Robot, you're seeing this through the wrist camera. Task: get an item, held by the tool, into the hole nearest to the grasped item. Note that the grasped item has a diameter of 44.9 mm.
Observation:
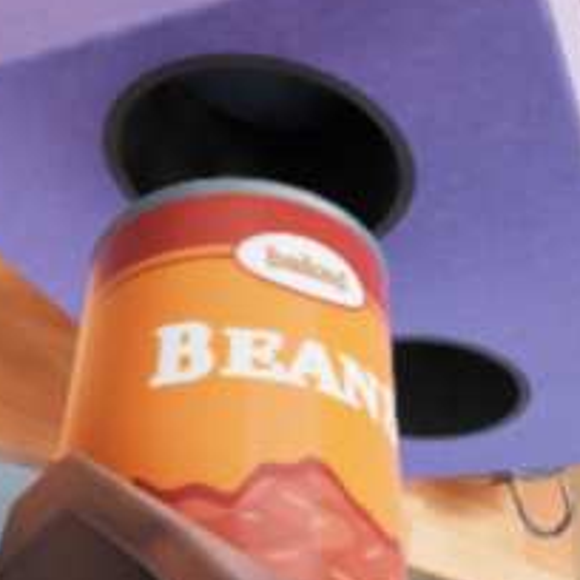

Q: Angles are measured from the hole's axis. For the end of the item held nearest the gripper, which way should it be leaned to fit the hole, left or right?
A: left

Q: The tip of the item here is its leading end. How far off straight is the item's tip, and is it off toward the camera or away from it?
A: 8°, away from the camera
